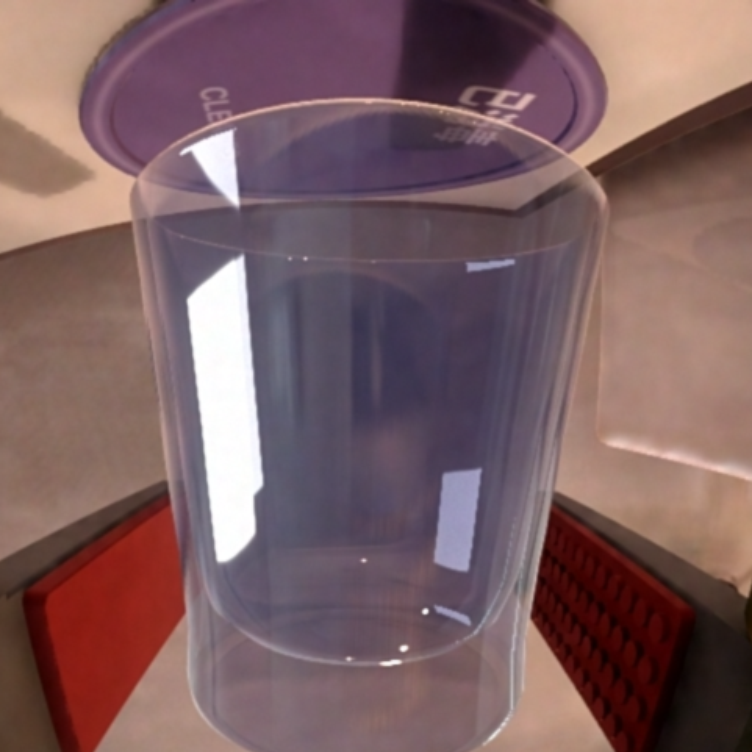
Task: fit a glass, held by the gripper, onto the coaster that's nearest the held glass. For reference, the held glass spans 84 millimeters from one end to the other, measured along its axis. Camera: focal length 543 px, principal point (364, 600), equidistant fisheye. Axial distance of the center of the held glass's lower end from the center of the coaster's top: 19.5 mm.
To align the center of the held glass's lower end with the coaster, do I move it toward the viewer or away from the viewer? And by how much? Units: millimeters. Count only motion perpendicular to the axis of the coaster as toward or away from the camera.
4.0 mm away

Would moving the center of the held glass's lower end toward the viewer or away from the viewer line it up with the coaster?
Away

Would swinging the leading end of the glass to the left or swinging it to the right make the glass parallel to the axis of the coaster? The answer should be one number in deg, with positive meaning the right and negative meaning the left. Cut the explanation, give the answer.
-4

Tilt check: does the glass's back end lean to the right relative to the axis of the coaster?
No

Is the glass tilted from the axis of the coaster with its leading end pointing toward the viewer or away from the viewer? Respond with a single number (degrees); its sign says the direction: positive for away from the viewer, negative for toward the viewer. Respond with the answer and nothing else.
+1

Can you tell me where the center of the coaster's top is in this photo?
(344, 121)

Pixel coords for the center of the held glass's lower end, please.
(369, 207)

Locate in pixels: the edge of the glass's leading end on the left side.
(147, 220)

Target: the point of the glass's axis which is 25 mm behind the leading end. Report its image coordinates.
(364, 350)

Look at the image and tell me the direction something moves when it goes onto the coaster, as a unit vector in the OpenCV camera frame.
[-0.04, -0.92, -0.39]

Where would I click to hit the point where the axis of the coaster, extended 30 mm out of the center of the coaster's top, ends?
(350, 271)

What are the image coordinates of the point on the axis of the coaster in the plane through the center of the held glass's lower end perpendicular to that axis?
(347, 215)

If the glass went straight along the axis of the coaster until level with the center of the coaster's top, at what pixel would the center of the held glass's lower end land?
(365, 110)

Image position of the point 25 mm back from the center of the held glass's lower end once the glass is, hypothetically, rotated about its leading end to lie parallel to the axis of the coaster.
(375, 350)
